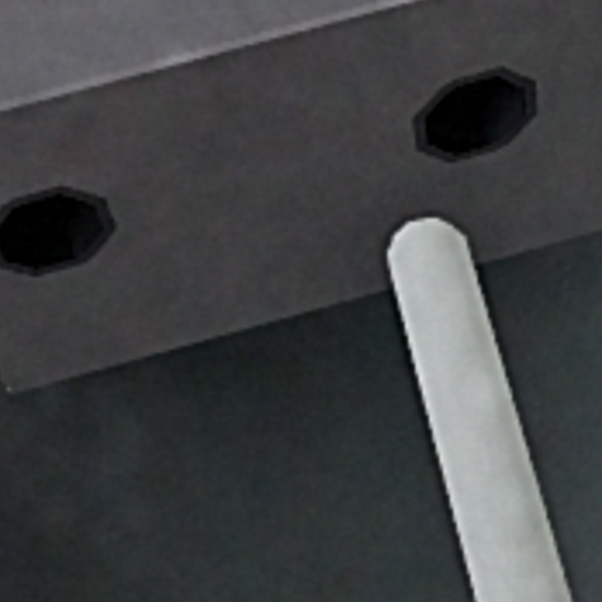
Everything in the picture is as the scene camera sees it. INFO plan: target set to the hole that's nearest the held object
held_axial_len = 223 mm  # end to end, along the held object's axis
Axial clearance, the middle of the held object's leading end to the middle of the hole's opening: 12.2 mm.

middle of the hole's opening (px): (475, 116)
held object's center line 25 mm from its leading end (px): (517, 501)
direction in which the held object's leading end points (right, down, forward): [-0.27, -0.79, 0.55]
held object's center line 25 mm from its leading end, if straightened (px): (514, 504)
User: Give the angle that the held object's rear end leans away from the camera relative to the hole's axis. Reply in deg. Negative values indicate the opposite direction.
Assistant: -1
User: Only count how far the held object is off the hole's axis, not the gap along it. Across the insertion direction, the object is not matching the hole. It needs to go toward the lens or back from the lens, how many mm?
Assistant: Back from the lens, 4.3 mm.
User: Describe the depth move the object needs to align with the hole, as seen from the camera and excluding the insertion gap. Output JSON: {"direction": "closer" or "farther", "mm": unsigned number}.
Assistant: {"direction": "farther", "mm": 4.3}
